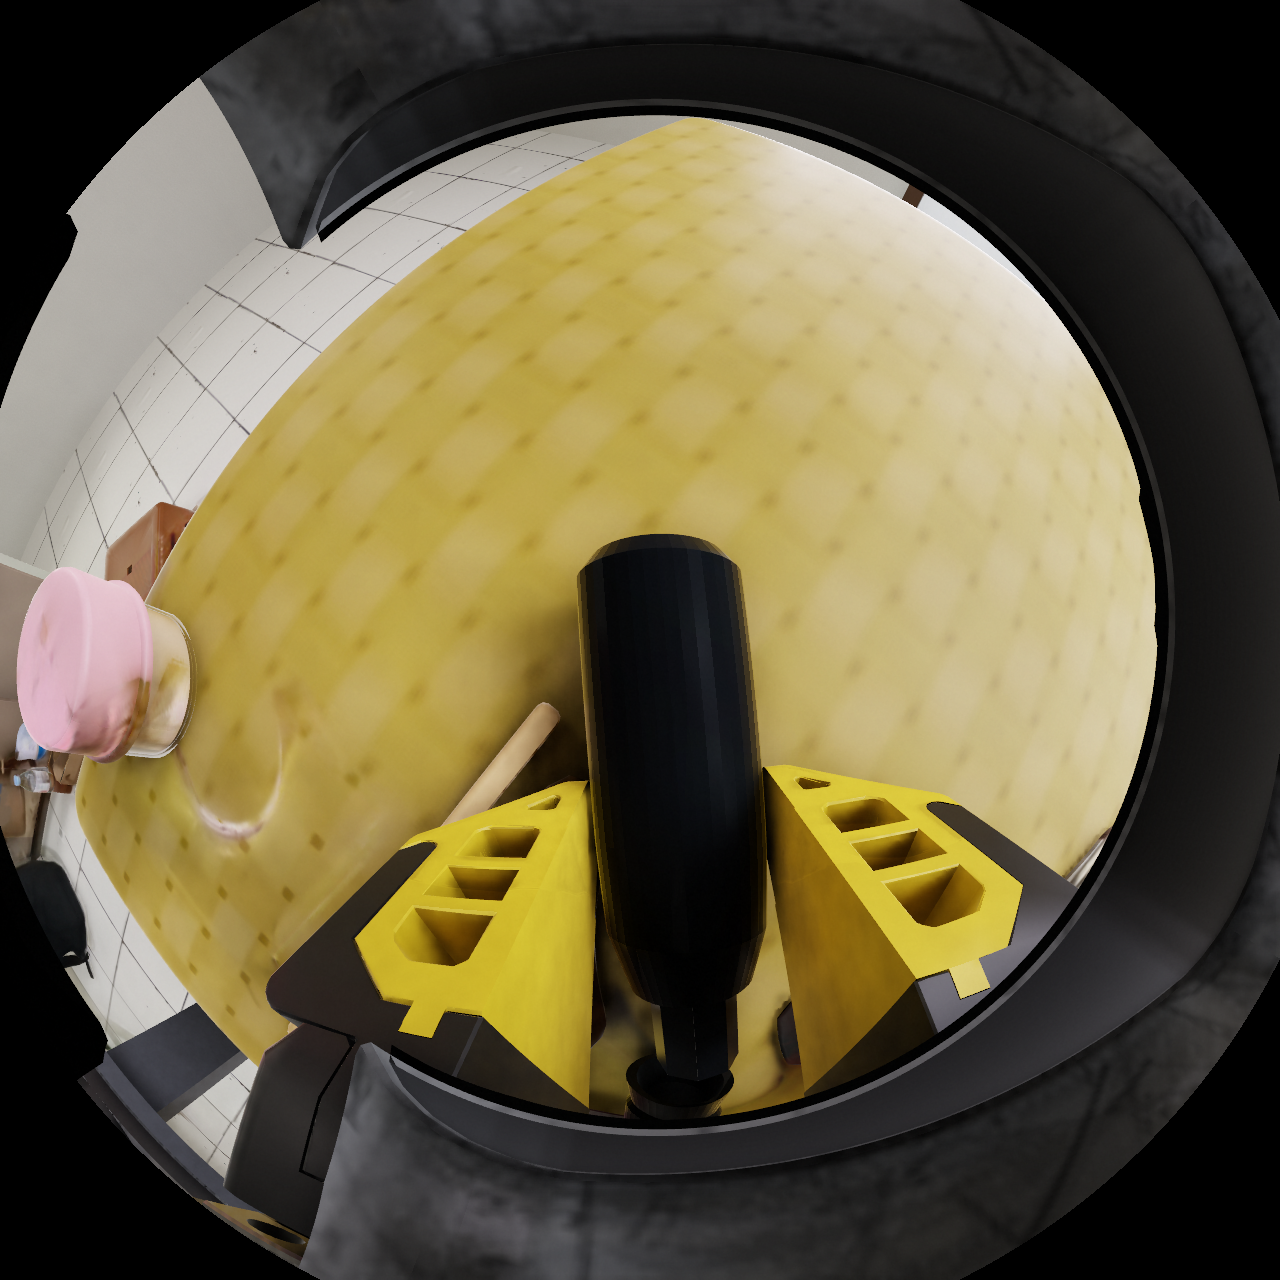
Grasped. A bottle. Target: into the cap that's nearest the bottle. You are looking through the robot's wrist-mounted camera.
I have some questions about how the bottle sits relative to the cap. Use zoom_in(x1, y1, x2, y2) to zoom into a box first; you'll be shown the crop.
zoom_in(490, 790, 860, 1160)
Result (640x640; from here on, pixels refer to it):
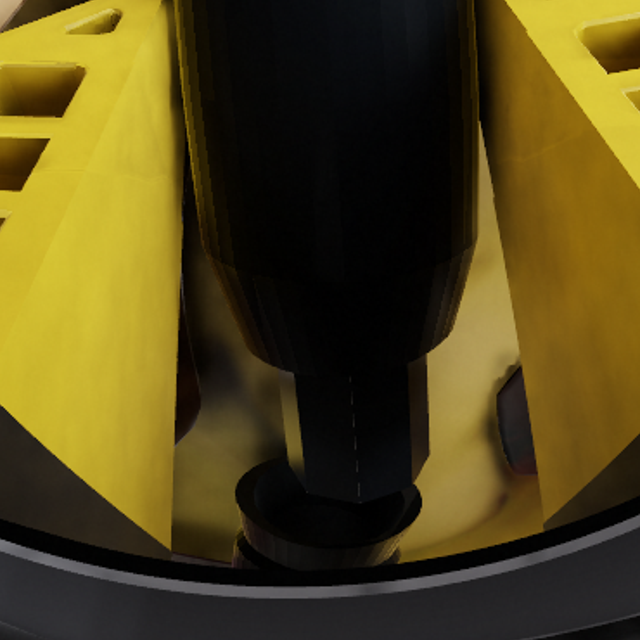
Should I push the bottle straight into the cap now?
No. Tilt the bottle's tail end 11° to the right and 3° away from the viewer, pivoting on its leading end. Shift the bottle 3 mm to the left and 2 mm away from the viewer. Then guide it straight in.
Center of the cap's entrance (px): (329, 498)
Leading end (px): (359, 461)
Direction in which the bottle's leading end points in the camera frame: [0.08, 0.98, -0.16]
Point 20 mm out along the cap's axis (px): (350, 394)
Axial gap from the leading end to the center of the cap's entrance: 9 mm
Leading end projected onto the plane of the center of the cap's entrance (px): (349, 508)
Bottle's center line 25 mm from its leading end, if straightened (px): (388, 315)
